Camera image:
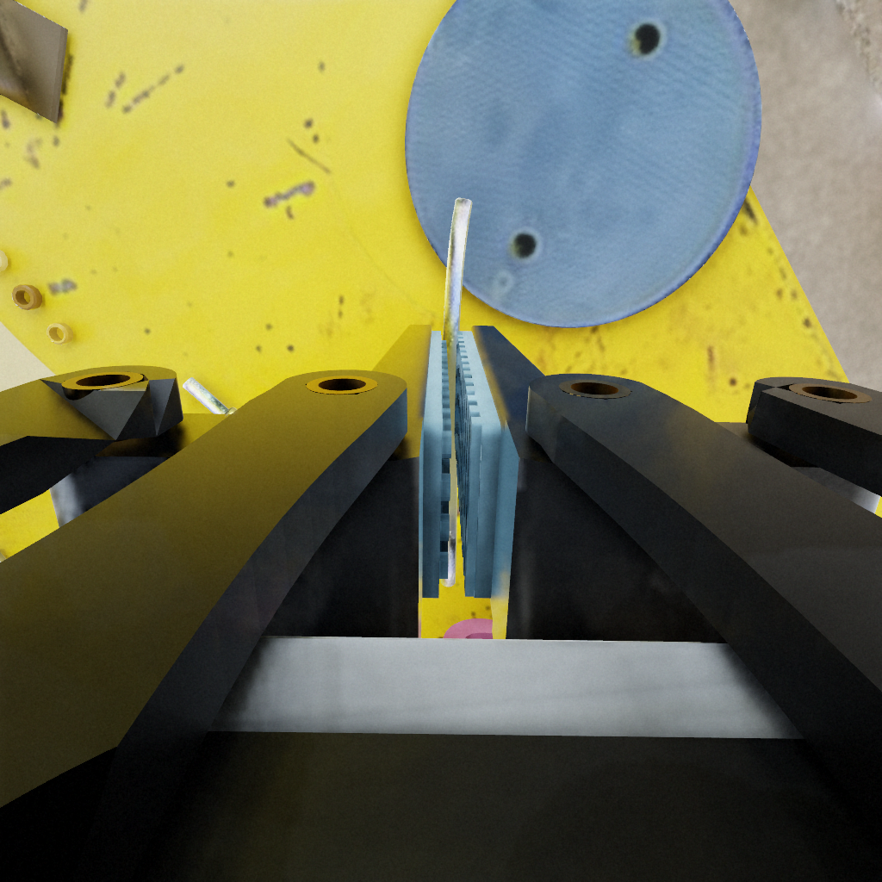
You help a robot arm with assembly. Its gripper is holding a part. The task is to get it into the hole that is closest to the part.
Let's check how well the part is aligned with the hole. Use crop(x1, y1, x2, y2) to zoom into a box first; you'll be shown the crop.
crop(310, 470, 560, 720)
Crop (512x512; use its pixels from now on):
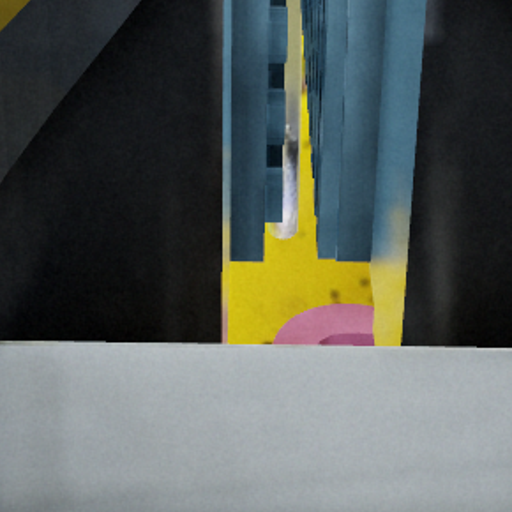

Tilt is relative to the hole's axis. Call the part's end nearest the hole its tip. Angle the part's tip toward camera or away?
away

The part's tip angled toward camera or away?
toward

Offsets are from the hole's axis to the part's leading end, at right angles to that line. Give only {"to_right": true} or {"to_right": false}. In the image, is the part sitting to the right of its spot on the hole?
{"to_right": false}

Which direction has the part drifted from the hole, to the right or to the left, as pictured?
It has drifted to the left.

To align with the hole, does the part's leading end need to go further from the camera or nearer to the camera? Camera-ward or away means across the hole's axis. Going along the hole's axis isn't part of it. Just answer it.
nearer

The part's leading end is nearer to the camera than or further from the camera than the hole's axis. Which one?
further
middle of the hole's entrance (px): [355, 354]
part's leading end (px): [282, 232]
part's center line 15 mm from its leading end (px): [287, 109]
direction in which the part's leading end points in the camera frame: [-0.03, 0.97, 0.26]
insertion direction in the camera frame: [-0.04, 0.95, 0.30]
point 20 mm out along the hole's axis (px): [366, 197]
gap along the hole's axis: 13 mm
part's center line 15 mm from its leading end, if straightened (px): [288, 112]
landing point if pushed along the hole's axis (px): [278, 327]
